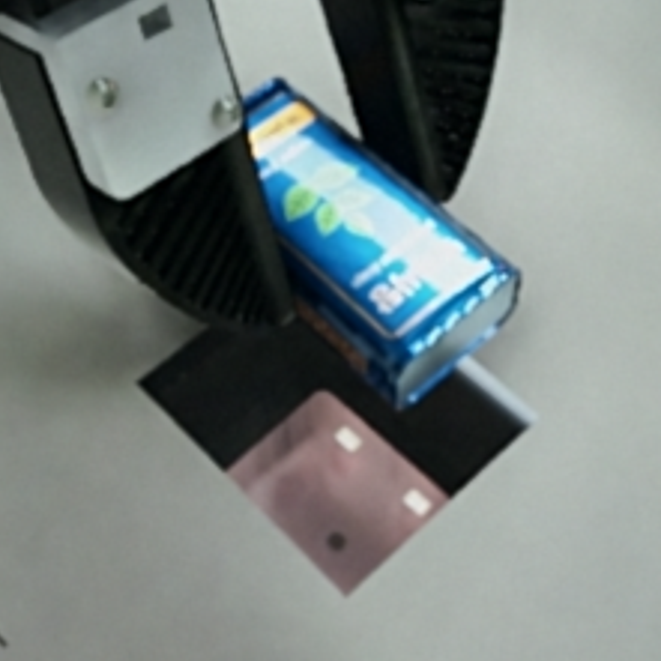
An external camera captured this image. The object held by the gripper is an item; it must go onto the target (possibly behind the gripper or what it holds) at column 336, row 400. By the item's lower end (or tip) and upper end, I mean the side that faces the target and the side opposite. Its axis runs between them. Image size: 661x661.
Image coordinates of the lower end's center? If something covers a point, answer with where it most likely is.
(336, 259)
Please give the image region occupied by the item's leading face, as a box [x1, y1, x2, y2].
[170, 125, 511, 414]
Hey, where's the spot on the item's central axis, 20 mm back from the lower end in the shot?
(336, 208)
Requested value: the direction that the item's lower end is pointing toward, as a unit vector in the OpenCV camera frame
[-0.03, 0.62, 0.78]
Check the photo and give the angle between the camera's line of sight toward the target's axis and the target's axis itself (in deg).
29°
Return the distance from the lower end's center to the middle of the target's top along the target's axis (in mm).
12.9 mm
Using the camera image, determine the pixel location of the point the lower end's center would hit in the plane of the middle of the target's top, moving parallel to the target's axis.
(336, 289)
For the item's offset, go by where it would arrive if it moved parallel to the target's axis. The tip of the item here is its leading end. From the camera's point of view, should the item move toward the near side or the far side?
Toward the near side.
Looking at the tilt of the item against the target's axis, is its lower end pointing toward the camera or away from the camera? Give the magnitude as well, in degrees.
0°
